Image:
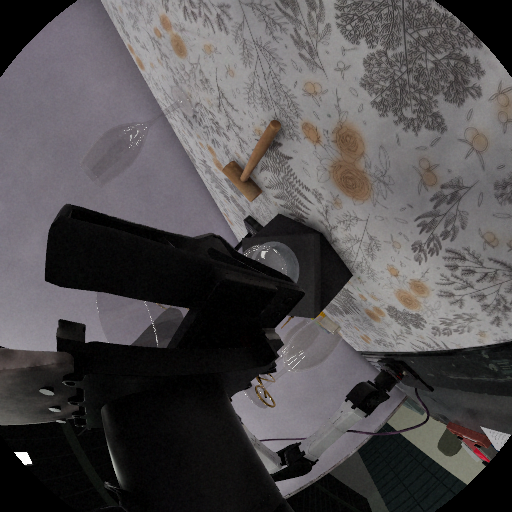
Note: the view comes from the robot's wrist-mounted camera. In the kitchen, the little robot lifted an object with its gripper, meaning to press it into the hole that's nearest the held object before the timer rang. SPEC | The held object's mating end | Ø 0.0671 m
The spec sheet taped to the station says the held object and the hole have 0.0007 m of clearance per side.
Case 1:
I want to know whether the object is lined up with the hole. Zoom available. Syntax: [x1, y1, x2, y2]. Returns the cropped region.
[100, 130, 410, 440]
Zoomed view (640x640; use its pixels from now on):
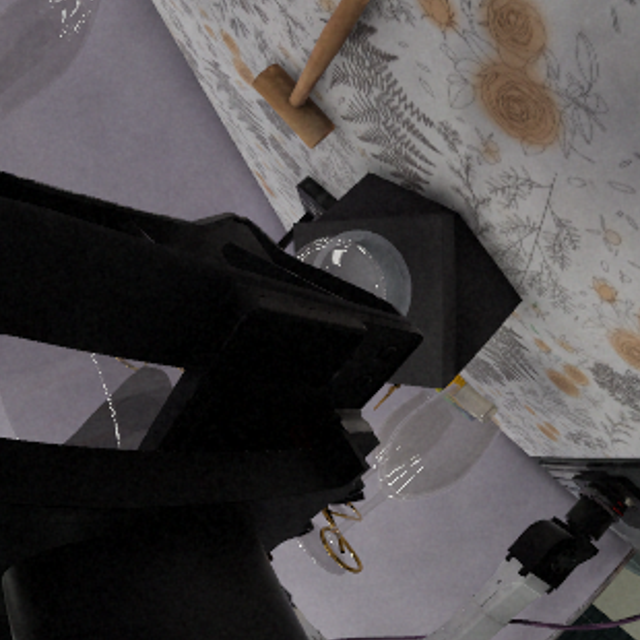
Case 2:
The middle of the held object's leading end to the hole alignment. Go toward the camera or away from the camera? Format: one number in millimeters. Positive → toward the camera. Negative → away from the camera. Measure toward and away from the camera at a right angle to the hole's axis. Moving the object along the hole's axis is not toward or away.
-5
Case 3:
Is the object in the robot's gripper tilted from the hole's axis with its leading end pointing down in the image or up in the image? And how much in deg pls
up, 4 degrees
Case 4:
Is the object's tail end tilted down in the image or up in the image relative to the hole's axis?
down
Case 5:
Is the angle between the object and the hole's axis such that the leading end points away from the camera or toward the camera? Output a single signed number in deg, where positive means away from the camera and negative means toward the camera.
+9
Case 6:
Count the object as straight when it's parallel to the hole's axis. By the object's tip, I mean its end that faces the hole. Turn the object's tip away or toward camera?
toward
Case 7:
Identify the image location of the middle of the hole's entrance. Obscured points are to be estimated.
[357, 287]
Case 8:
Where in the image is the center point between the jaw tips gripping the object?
[168, 300]
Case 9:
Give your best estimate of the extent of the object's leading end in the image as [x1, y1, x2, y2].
[286, 237, 386, 343]
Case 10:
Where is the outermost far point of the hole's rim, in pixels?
[317, 295]
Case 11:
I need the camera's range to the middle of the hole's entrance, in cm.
31.1 cm
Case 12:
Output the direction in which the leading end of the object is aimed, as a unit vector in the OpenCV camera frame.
[0.40, -0.09, 0.91]
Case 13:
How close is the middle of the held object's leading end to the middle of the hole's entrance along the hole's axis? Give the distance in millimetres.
Can't tell exactly from this far: probably 30 to 62 mm. A closer look would help.
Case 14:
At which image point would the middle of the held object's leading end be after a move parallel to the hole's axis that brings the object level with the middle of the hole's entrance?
[363, 285]
